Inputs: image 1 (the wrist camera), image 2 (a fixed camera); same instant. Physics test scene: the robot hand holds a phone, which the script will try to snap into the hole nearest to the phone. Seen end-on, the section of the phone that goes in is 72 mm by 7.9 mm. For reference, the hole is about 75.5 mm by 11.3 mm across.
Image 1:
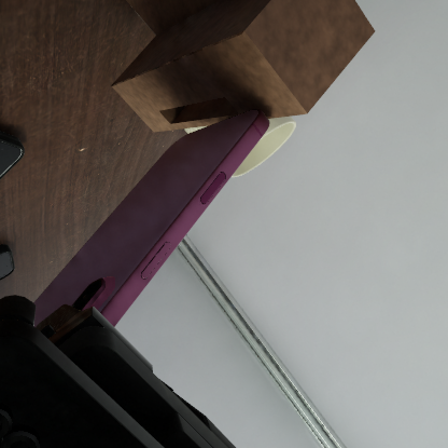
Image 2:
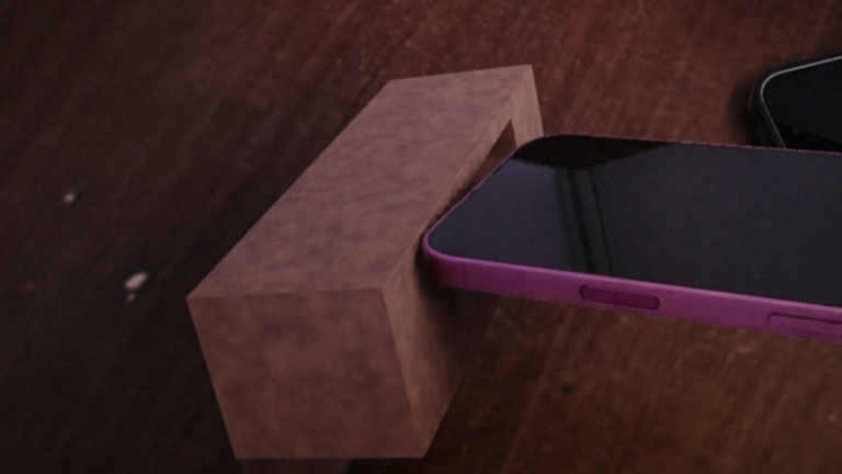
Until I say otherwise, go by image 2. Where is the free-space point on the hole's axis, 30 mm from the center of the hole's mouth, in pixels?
(592, 176)
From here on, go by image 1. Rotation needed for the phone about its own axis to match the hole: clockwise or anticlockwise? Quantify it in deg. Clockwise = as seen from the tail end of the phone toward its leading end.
2 degrees clockwise
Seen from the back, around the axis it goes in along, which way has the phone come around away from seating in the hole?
Counterclockwise
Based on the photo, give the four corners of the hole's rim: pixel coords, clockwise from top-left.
(158, 111), (225, 97), (239, 114), (170, 124)
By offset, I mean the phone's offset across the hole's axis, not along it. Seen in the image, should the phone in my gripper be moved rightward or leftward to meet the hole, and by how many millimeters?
Leftward, 17 mm
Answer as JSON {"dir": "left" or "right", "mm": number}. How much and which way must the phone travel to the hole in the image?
{"dir": "left", "mm": 17}
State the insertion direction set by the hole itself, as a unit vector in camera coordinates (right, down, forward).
[0.65, -0.75, 0.12]
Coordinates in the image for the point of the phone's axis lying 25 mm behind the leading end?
(195, 159)
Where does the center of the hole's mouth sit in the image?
(194, 112)
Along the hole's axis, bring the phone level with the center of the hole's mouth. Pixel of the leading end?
(229, 118)
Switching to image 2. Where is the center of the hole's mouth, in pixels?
(483, 185)
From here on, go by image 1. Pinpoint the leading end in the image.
(222, 127)
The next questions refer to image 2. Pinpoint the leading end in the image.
(475, 199)
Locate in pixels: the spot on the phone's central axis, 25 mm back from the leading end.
(567, 209)
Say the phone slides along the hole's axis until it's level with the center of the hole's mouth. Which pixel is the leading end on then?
(452, 200)
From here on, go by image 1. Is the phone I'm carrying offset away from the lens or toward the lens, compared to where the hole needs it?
It's offset toward the lens.
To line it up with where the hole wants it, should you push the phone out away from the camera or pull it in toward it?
Push out
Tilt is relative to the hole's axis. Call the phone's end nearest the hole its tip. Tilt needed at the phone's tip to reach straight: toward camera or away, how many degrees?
Toward, 14°
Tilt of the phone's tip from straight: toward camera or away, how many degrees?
Away, 14°
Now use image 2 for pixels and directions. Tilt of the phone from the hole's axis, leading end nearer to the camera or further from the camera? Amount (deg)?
10 degrees further
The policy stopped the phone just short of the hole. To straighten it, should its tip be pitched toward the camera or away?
Its tip should be pitched toward the camera.
